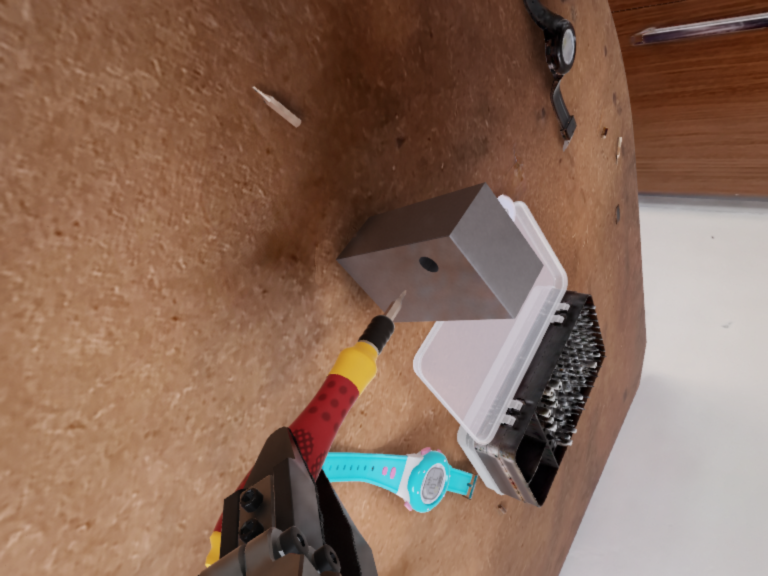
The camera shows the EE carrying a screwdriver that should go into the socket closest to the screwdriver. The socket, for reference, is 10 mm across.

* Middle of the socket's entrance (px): [428, 264]
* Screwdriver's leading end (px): [405, 290]
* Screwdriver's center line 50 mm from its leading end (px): [349, 377]
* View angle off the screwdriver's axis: 49°
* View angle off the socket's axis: 58°
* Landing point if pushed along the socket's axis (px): [429, 256]
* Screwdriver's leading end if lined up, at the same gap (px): [406, 298]
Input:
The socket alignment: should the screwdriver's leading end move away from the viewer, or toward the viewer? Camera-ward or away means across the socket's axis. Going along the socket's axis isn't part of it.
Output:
Away
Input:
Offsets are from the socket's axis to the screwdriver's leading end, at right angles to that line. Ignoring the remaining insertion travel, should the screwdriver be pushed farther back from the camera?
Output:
Yes.
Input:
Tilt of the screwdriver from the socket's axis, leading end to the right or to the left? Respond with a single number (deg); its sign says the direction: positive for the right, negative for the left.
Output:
-1
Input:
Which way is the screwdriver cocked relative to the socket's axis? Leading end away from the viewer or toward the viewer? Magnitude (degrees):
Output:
Away, 13°
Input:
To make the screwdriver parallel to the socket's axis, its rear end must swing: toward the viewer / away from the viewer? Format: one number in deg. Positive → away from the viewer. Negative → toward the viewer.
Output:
13
